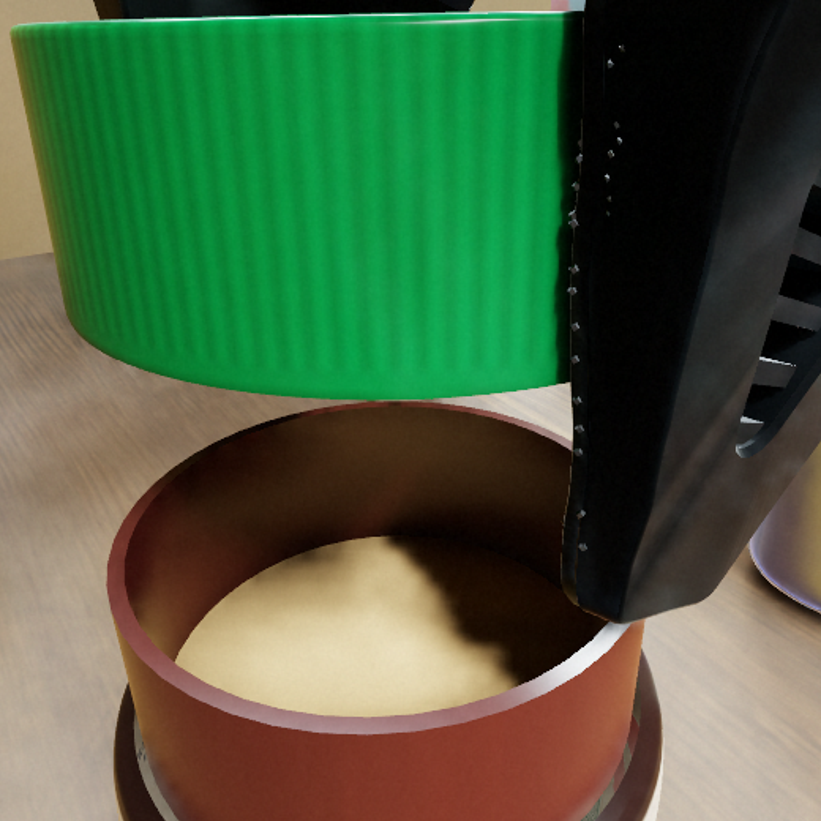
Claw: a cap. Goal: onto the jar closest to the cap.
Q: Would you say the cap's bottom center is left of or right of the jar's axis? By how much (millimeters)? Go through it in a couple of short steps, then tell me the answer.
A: Bottom at (403, 266), jar at (383, 516)
Gap along the axis ≈ 26.5 mm
Pushed straight on, it lands at (409, 474)
Its miss has a component of 27.0 px right
Scale that way ≈ 8.45 px/mm
Offset = 27.0 / 8.45 = 3.2 mm
Answer: right, 3.2 mm
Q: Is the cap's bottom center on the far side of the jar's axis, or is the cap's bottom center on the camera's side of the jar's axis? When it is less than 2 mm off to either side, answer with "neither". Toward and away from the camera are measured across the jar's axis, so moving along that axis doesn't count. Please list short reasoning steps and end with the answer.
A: Bottom at (403, 266), jar at (383, 516)
Gap along the axis ≈ 26.5 mm
Pushed straight on, it lands at (409, 474)
Its miss has a component of 40.8 px away from the camera
Scale that way ≈ 4.66 px/mm
Offset = 40.8 / 4.66 = 8.8 mm
Answer: far side
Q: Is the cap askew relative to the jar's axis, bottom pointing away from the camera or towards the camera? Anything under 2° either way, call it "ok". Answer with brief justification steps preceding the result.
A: If it were straight, the cap would be seen about 74° from end-on
It's seen about 74° from end-on
Its top leans 74 - 74 = 0°
Answer: ok
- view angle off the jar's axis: 55°
